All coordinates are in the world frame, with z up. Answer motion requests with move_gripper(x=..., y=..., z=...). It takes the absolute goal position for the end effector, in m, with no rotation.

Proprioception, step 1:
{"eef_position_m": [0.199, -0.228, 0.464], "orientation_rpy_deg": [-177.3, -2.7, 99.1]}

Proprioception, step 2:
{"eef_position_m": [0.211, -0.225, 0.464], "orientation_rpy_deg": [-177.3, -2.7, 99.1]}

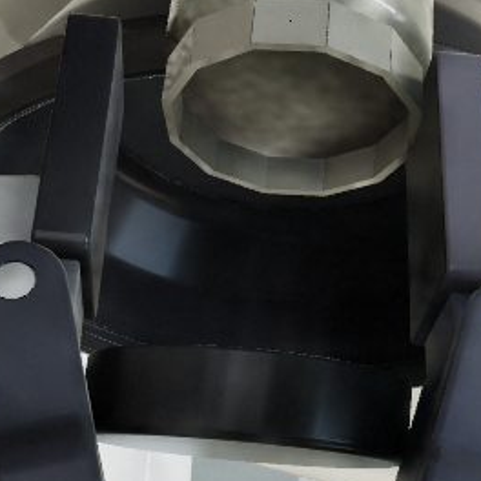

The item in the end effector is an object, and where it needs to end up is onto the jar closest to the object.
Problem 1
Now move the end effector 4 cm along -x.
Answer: move_gripper(x=0.171, y=-0.225, z=0.464)
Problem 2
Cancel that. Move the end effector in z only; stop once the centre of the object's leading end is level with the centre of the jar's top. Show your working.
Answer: Now at [0.211, -0.225, 0.464]
Move by [0.000, 0.000, -0.037]
x: 0.211 + 0.000 = 0.211
y: -0.225 + 0.000 = -0.225
z: 0.464 - 0.037 = 0.427
Final answer: move_gripper(x=0.211, y=-0.225, z=0.427)
